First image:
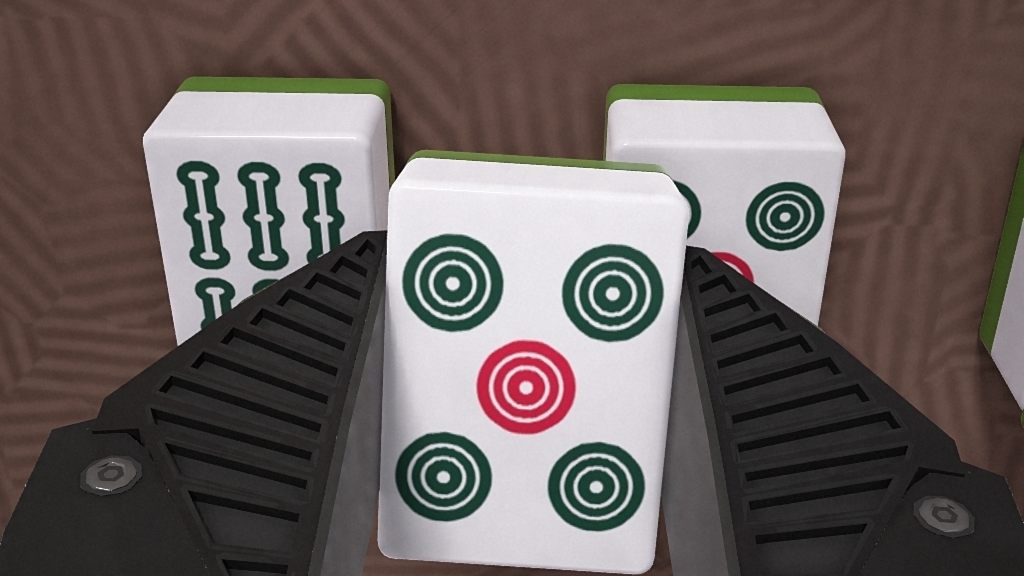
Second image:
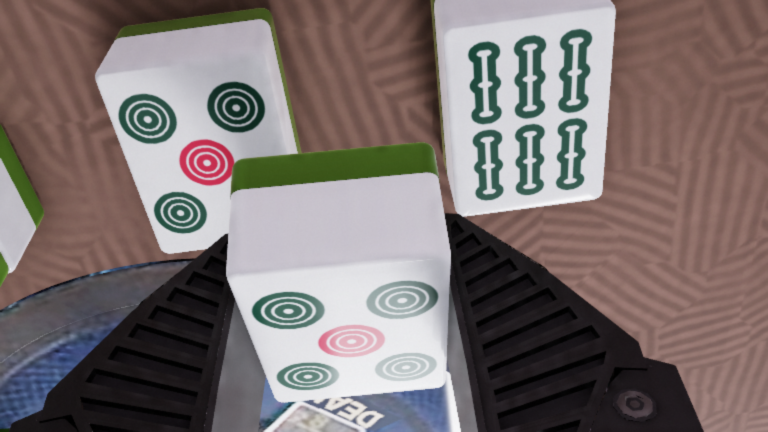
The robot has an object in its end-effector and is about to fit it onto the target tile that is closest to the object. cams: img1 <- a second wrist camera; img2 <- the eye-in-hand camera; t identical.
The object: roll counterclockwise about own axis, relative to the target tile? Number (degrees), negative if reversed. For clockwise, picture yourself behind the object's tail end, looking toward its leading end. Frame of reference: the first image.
-3

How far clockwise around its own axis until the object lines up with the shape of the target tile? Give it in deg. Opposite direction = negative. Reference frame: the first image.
-3

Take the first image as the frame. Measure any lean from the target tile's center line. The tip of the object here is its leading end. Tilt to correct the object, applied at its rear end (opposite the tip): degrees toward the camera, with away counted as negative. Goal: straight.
-15°

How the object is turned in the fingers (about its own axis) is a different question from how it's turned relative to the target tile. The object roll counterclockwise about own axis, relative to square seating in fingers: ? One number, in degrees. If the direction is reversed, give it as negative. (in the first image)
-1

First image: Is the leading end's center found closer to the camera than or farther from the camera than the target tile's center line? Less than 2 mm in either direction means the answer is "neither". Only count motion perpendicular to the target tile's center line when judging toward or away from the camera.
Closer

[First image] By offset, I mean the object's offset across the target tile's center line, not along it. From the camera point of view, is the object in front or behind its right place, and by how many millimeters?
In front, 9.7 mm

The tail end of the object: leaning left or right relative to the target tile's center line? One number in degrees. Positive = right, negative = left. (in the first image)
3

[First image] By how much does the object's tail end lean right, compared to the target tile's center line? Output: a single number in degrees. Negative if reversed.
3

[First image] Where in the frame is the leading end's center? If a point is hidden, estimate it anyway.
(528, 328)

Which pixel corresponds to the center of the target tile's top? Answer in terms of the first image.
(715, 284)

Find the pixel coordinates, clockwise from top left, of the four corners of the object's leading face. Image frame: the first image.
(410, 147), (670, 163), (638, 496), (397, 480)

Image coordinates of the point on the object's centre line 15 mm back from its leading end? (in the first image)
(527, 361)

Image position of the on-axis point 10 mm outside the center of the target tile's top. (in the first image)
(723, 317)

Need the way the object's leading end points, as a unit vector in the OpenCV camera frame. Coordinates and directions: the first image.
[0.02, -0.26, 0.97]

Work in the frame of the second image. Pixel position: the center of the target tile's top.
(207, 163)

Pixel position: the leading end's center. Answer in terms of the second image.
(344, 230)

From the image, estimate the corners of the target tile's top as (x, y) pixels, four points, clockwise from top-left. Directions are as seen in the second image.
(89, 72), (262, 49), (306, 239), (161, 257)

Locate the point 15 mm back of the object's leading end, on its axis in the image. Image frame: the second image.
(348, 294)

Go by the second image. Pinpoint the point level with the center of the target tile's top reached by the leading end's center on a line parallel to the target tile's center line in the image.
(343, 167)

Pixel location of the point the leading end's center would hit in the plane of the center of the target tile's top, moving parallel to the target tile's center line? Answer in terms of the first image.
(532, 249)

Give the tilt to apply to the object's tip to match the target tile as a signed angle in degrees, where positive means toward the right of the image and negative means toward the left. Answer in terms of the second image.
+4°

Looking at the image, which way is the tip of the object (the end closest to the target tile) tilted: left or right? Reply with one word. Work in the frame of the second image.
left
